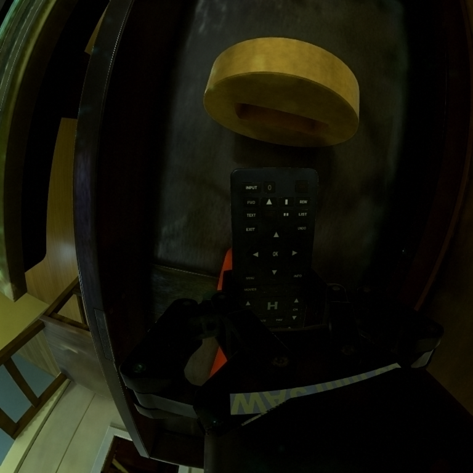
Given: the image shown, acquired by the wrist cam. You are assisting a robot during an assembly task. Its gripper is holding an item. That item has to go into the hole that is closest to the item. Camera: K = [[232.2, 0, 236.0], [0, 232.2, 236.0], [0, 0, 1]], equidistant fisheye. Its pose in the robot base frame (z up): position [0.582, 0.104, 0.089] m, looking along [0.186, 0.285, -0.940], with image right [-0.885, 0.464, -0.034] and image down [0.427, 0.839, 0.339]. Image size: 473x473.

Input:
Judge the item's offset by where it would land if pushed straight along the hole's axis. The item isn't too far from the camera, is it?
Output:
Yes, it is.

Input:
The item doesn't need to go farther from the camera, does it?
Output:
No, it doesn't.

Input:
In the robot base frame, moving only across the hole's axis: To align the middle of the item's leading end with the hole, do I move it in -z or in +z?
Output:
+z

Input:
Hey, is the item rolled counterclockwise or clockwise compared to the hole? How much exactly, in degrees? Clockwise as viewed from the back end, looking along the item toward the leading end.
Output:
Clockwise, 2°

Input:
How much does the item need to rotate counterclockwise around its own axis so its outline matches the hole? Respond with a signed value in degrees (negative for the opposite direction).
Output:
2

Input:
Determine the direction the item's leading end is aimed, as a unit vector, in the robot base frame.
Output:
[-0.45, -0.89, -0.06]

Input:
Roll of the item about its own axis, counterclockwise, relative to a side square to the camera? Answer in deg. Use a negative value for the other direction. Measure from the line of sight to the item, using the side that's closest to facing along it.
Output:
-10

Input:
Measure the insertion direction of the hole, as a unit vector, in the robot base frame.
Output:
[-0.60, -0.76, -0.27]

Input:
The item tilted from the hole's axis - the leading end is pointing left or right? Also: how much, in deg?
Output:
Left, 10°

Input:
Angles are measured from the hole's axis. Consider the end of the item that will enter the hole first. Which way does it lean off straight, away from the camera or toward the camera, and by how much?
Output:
Toward the camera, 13°

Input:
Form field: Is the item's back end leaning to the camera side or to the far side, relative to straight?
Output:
The back end leans 13° to the far side.

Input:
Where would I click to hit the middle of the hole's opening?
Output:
(279, 119)

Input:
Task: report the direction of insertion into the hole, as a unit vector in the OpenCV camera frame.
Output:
[0.18, -0.98, -0.08]

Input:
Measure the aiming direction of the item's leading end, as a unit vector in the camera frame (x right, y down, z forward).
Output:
[-0.02, -0.96, -0.28]

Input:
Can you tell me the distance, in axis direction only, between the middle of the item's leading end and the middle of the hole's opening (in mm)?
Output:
28.6 mm

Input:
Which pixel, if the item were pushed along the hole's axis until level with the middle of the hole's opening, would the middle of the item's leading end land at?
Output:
(280, 125)

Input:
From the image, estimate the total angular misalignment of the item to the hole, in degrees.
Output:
16°

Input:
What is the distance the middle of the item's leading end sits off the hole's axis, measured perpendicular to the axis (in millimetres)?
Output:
9.2 mm
